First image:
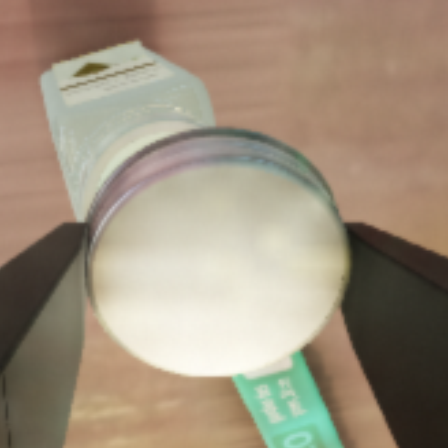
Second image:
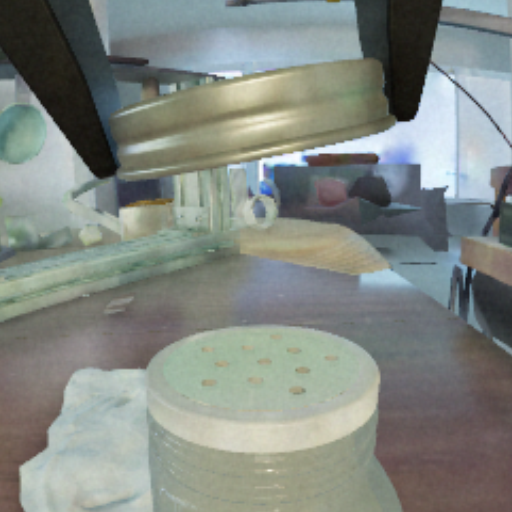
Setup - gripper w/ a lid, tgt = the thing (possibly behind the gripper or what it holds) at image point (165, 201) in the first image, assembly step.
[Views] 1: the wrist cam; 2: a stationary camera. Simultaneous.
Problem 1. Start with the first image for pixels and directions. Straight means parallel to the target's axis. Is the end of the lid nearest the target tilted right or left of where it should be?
right
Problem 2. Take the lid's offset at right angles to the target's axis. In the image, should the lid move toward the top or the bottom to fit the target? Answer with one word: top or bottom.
bottom
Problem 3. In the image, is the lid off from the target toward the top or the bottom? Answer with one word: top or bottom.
top
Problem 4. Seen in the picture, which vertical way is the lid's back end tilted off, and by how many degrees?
Down, 7.8°
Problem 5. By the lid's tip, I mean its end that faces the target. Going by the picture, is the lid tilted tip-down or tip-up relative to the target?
tip-up
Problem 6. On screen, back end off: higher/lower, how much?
Lower, 7.8°
